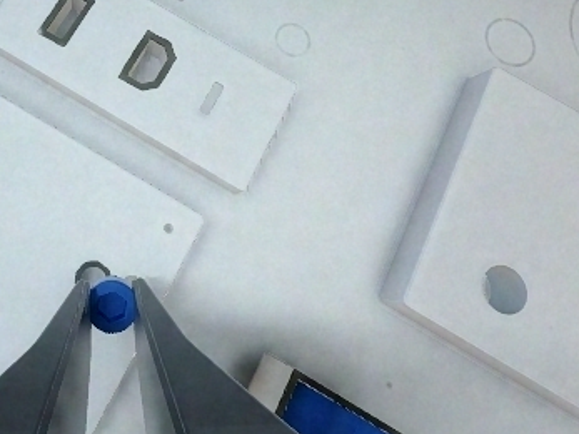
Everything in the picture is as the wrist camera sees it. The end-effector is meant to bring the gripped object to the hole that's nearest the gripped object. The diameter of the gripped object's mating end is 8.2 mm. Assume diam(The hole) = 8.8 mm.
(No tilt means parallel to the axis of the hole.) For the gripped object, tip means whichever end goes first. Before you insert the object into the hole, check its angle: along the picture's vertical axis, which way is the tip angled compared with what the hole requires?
Up
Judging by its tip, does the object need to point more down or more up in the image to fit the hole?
down
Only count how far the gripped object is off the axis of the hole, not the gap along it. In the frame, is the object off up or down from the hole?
down
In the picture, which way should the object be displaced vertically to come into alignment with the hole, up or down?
Up
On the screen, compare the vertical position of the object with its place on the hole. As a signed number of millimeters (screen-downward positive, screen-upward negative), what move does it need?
-1.7 mm
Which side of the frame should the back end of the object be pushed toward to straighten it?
Right
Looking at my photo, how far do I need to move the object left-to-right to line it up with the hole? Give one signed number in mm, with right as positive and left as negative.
-5.2 mm
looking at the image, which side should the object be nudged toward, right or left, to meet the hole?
left
